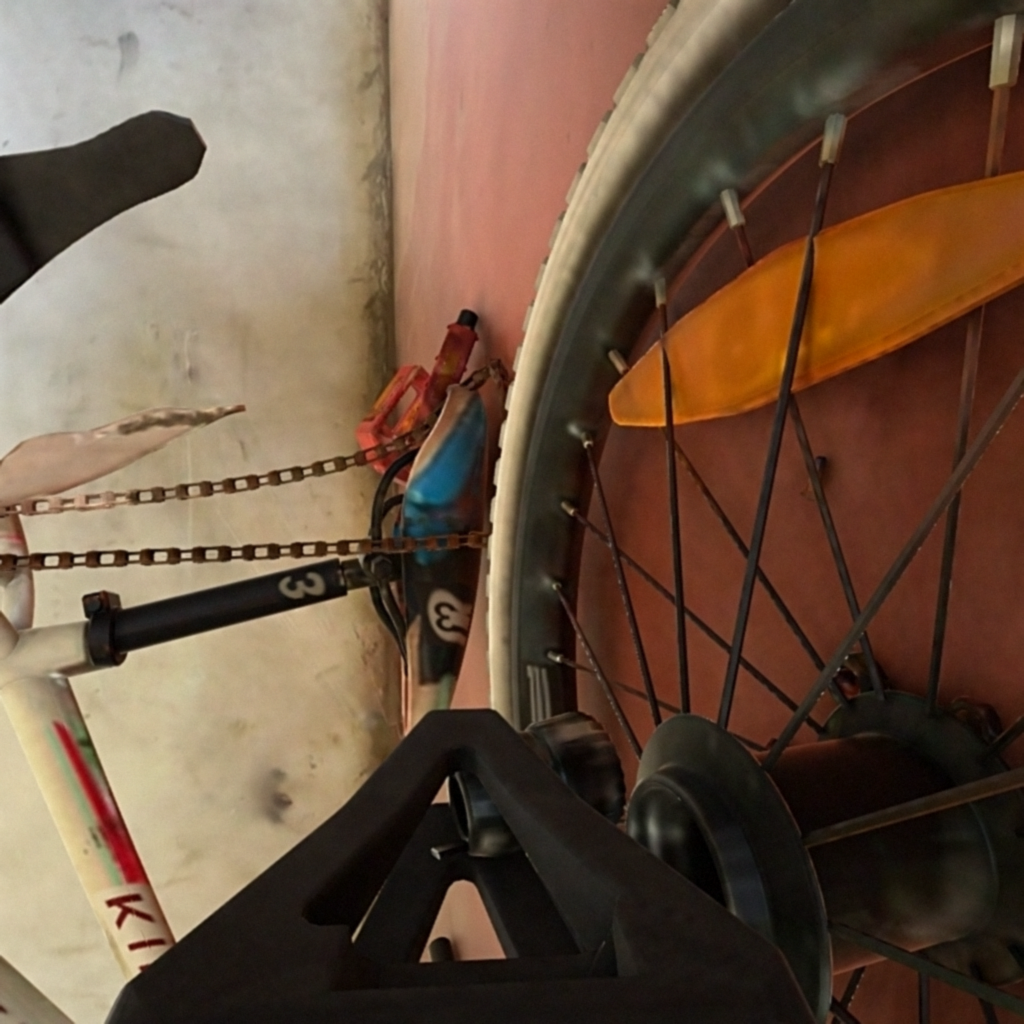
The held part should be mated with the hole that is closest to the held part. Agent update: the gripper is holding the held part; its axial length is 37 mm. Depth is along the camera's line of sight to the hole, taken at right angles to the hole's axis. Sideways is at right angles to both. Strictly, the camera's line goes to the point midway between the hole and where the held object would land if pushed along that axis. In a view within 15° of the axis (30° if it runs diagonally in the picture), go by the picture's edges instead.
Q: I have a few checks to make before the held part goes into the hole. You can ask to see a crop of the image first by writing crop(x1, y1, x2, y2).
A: crop(230, 400, 840, 1010)
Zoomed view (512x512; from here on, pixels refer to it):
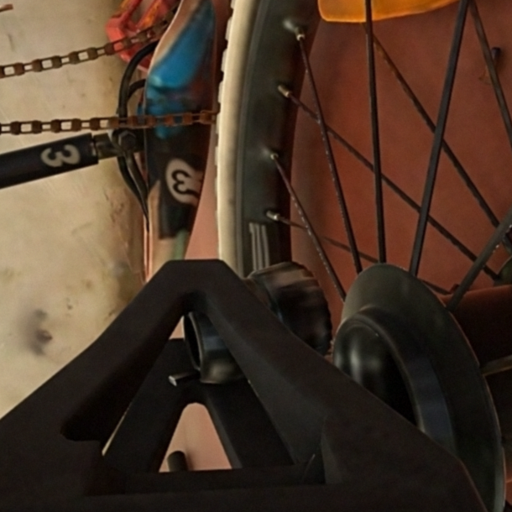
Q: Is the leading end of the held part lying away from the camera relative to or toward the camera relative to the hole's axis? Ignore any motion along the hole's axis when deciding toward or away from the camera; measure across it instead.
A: Away
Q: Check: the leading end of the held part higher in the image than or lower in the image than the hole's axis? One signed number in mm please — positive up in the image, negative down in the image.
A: +23
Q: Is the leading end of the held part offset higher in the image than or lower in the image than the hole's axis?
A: Higher
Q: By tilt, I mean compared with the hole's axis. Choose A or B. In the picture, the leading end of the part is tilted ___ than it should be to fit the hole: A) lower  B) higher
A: B
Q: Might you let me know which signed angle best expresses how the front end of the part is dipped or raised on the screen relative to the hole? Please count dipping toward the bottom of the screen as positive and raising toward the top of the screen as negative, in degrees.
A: -5.9°
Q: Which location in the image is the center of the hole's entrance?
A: (369, 405)
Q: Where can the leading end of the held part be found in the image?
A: (311, 307)
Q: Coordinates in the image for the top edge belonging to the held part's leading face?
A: (296, 261)
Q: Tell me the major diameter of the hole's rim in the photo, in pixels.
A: 178 px
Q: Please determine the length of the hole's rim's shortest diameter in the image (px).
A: 69 px
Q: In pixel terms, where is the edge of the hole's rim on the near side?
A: (410, 404)
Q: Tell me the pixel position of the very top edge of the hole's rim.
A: (350, 324)
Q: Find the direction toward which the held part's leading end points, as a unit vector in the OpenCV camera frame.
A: [0.93, -0.12, 0.36]
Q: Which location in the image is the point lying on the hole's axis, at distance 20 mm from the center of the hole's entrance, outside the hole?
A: (288, 423)
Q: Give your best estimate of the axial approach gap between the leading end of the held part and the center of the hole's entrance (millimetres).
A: 7 mm
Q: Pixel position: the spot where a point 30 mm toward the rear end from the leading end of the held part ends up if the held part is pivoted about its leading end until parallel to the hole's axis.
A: (193, 326)
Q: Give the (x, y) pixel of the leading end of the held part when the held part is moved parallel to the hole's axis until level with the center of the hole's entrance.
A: (334, 303)
